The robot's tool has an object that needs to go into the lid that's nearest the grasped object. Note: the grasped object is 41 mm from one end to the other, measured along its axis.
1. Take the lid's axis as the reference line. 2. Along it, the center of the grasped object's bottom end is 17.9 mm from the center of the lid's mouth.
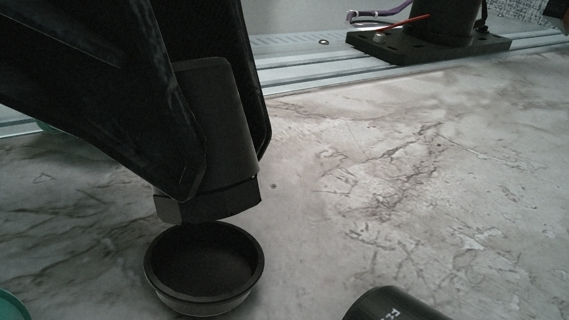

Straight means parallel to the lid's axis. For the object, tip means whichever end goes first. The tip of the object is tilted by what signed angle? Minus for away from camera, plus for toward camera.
+21.6°

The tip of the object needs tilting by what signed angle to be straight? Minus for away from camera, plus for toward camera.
-21.6°

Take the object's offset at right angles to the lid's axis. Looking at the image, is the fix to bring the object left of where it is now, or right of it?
The fix is to bring it left.

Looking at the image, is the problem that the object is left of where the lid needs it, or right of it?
It's right of it.

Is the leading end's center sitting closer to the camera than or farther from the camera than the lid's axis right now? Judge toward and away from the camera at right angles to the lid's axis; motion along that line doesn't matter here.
Farther

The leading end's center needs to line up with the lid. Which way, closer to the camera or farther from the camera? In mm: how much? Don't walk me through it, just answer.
Closer, 1.6 mm

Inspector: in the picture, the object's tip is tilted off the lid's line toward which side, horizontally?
Right

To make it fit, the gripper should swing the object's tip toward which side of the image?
Left
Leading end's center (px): (213, 205)
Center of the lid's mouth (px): (205, 255)
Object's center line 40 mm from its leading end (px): (183, 67)
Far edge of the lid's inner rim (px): (207, 222)
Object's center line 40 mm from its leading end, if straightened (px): (221, 74)
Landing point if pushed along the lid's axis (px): (210, 252)
